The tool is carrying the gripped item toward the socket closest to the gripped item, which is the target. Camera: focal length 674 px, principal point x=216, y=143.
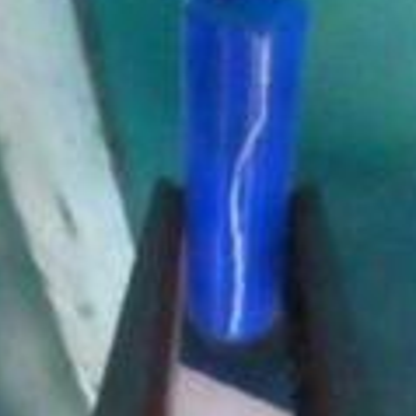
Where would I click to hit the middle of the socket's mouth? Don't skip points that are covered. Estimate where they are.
x=242, y=319
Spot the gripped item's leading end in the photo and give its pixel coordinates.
x=231, y=307
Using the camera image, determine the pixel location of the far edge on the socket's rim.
x=247, y=283
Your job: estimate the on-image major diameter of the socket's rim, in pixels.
98 px
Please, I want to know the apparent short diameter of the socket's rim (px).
77 px
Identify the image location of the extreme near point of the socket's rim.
x=237, y=360
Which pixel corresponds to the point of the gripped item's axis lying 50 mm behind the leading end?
x=239, y=99
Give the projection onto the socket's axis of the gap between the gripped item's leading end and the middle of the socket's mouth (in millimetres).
3.4 mm
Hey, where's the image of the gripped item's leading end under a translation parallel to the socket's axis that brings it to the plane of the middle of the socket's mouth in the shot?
x=230, y=318
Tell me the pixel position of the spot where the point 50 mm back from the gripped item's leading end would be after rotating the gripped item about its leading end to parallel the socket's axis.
x=258, y=98
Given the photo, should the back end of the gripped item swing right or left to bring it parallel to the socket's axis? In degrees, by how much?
right, 3 deg
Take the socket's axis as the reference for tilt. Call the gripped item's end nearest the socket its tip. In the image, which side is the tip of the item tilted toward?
Right
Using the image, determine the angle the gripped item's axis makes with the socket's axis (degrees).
3 deg
